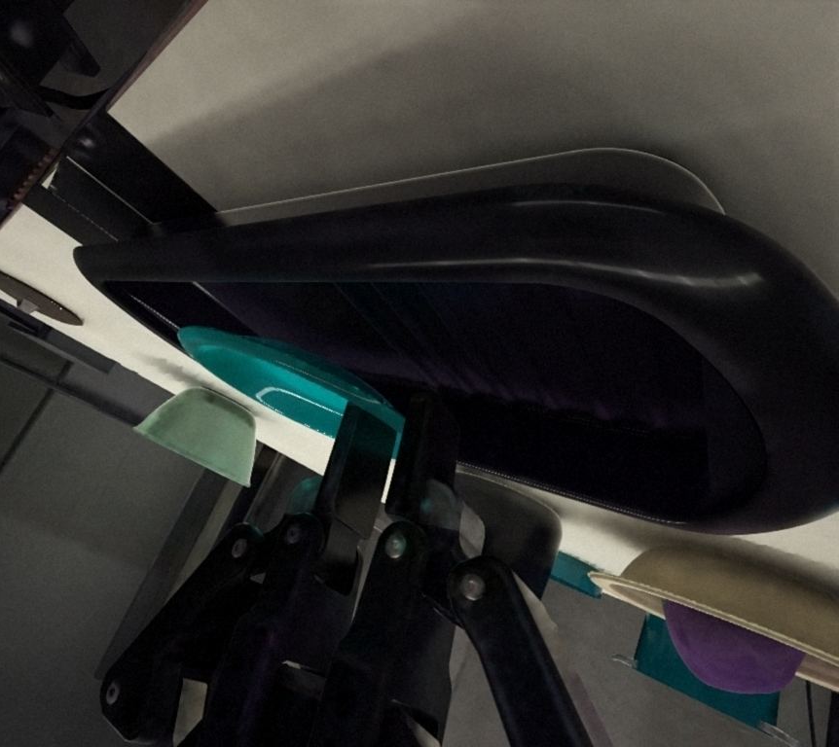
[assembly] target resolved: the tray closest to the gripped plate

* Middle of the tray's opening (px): (346, 387)
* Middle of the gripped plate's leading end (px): (318, 378)
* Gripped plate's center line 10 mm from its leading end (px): (306, 402)
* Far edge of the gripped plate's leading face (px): (313, 394)
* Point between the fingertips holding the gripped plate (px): (403, 410)
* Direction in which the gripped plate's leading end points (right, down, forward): [0.42, -0.87, 0.27]
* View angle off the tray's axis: 75.9°
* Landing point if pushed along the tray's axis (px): (320, 375)
